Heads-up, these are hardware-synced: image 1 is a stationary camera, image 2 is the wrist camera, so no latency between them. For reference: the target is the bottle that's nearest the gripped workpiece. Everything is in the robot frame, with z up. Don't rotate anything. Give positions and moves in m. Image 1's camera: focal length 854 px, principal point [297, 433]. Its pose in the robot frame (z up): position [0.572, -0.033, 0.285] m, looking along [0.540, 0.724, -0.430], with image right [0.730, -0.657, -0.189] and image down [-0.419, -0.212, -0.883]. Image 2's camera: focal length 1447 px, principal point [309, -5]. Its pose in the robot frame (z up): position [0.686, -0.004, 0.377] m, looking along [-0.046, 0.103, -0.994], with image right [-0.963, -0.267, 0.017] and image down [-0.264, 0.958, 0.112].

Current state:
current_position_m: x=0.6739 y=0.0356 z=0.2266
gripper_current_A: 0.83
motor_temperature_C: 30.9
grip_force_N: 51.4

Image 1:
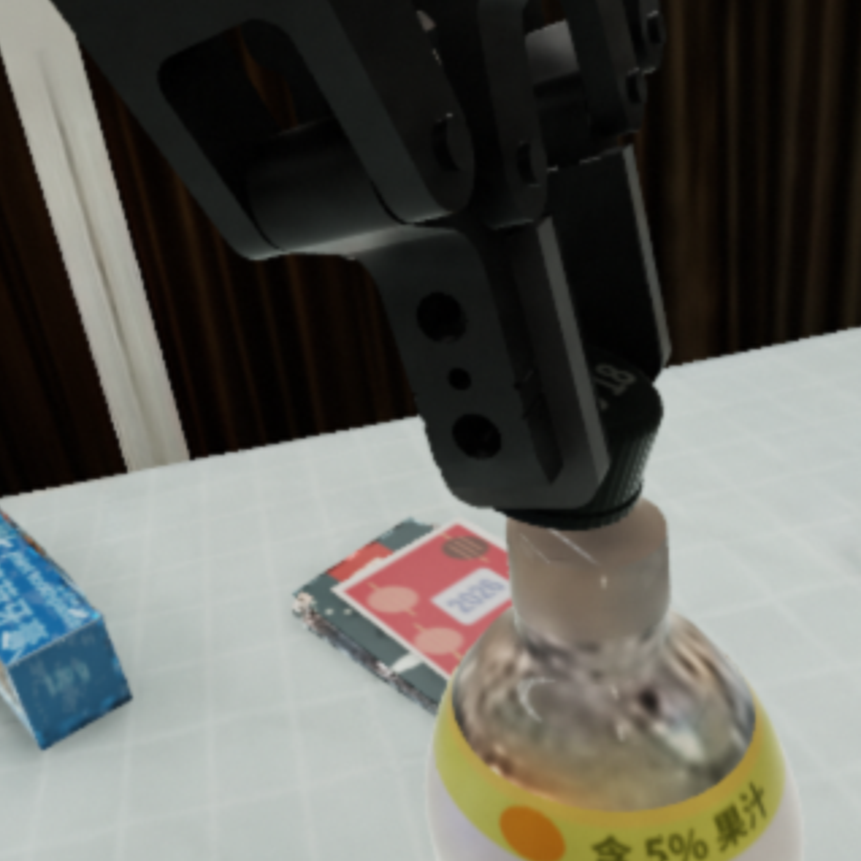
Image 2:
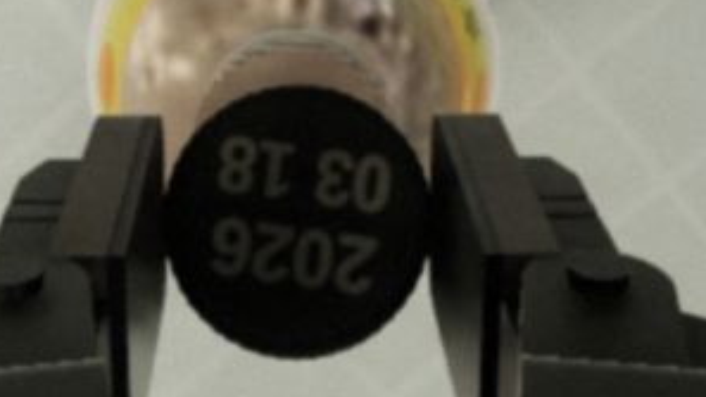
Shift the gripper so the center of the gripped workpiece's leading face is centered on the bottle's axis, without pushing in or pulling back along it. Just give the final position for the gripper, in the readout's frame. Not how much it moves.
x=0.6758 y=0.0296 z=0.2266
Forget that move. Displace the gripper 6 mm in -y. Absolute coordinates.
x=0.6739 y=0.0296 z=0.2266
